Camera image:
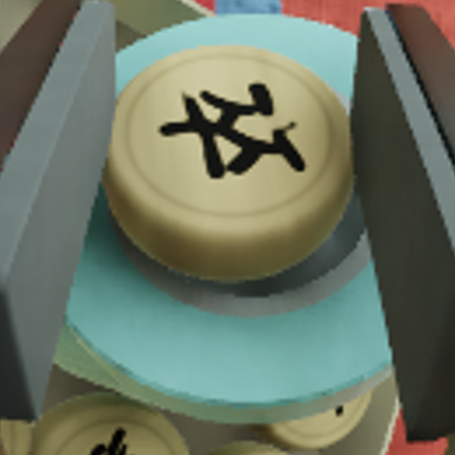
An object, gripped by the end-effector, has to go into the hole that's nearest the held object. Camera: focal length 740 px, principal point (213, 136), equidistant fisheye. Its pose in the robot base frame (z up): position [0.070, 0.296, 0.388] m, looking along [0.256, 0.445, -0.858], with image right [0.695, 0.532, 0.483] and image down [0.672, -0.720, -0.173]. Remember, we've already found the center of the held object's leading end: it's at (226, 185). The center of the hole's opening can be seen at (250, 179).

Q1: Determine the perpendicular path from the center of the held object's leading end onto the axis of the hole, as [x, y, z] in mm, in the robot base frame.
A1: [1.2, 2.9, 0.9]

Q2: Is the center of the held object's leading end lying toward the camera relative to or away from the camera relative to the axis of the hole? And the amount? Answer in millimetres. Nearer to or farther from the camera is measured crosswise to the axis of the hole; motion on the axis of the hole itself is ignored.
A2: Toward, 1.6 mm

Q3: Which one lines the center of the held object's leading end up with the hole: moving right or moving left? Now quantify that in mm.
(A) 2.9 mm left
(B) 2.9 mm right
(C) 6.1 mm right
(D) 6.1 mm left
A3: B

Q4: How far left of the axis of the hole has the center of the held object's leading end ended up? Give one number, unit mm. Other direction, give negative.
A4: 2.9

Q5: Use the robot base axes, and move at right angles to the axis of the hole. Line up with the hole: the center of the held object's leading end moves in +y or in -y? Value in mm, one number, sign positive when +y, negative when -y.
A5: 2.9

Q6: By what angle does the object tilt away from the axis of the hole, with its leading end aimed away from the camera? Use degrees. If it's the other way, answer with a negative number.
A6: -5.0

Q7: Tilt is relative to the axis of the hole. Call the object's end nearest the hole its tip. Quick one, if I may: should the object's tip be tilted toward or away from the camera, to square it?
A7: Away

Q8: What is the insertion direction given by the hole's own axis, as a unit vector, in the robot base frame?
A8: [0.62, 0.00, -0.78]

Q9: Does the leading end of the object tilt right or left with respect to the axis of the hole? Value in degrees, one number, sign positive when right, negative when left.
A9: -4.5

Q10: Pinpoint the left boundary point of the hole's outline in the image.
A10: (125, 185)

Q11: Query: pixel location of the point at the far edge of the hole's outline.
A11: (244, 80)

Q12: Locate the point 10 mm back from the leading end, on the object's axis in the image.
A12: (230, 132)

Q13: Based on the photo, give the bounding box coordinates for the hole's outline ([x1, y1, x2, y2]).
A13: [126, 80, 375, 296]

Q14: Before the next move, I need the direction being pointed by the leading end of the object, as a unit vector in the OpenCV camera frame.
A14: [-0.02, 0.63, 0.78]

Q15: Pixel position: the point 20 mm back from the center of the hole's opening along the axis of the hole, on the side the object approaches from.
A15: (247, 77)

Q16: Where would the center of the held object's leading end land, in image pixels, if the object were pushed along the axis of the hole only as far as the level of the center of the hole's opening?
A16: (227, 192)

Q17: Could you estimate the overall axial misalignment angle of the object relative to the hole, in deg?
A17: 6.8°
